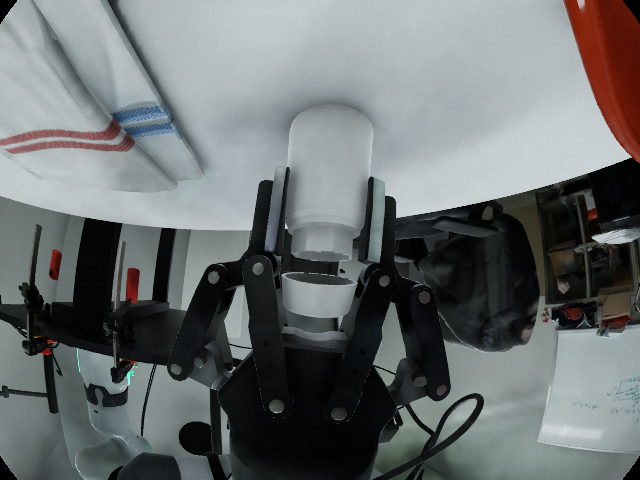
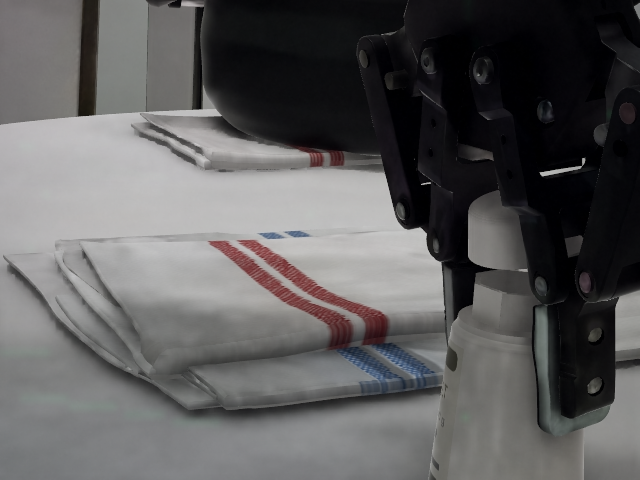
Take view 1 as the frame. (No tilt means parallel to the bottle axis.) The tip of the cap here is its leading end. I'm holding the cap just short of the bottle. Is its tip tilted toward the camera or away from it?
Toward the camera.
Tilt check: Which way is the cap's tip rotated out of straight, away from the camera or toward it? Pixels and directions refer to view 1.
The tip is rotated 13.4° toward the camera.
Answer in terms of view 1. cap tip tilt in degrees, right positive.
2.0
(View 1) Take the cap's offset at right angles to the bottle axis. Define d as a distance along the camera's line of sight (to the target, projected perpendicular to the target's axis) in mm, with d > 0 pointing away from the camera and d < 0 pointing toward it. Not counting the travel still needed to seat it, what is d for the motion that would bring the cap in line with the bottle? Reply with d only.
1.6
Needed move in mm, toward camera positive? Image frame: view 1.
-1.6 mm
